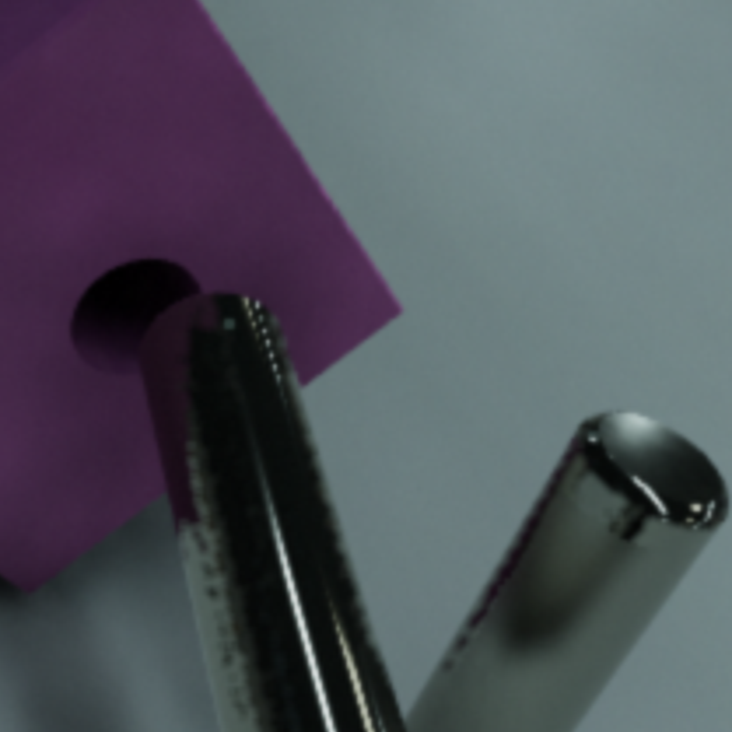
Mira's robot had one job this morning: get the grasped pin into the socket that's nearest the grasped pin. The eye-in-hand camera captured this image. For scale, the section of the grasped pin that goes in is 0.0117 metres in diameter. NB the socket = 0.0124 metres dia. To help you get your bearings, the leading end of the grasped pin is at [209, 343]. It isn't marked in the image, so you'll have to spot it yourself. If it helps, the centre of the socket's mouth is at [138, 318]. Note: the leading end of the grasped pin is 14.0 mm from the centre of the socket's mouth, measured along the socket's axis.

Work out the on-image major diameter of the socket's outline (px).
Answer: 139

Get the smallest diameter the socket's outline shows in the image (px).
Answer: 107

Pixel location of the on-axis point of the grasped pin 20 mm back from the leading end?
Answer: [258, 527]

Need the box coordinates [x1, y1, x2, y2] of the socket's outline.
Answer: [70, 258, 202, 375]

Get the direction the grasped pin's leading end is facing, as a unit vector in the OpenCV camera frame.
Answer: [-0.25, -0.79, 0.56]

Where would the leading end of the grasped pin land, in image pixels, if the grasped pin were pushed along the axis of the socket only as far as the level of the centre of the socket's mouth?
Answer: [146, 242]

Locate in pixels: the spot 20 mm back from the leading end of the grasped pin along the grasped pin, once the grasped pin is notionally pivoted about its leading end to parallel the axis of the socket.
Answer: [315, 510]

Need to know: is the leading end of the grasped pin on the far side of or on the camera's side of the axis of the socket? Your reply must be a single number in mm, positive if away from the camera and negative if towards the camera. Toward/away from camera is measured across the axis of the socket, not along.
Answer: -6.6

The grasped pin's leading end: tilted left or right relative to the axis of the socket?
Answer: Right
